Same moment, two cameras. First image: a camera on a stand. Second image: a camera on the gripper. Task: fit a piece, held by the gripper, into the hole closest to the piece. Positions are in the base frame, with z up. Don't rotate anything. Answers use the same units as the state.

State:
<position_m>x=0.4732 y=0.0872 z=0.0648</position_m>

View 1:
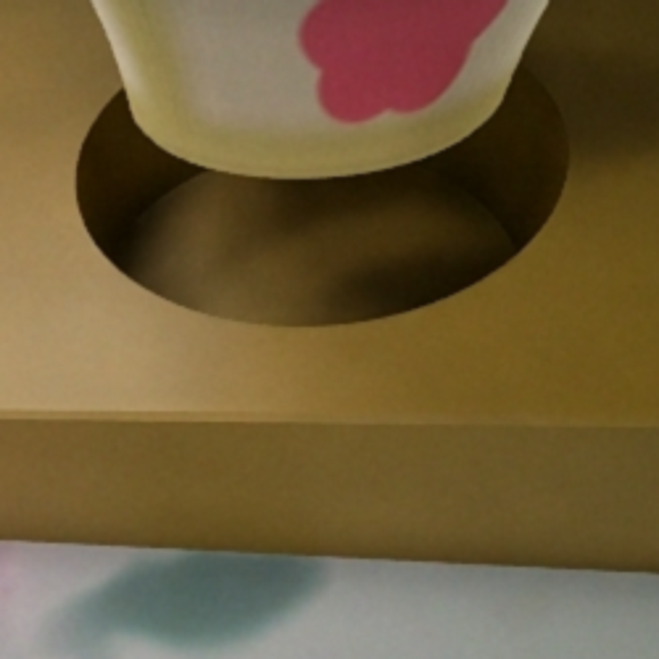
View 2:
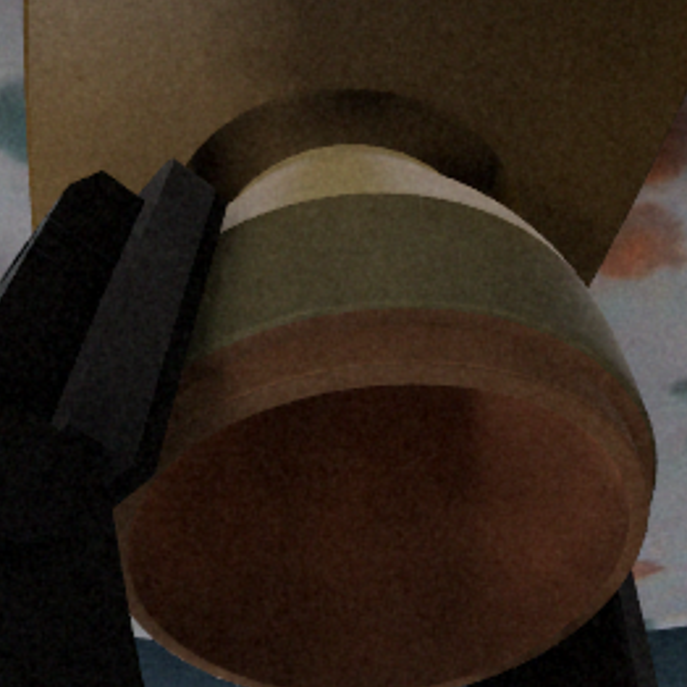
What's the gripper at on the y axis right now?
0.0872 m
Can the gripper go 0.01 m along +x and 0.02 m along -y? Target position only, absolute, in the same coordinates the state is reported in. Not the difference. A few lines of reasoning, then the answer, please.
Now at x=0.4732 y=0.0872 z=0.0648
Move by x=0.0100 y=-0.0200 z=0.0000
x: 0.4732 + 0.0100 = 0.4832
y: 0.0872 - 0.0200 = 0.0672
z: 0.0648 + 0.0000 = 0.0648
So: x=0.4832 y=0.0672 z=0.0648
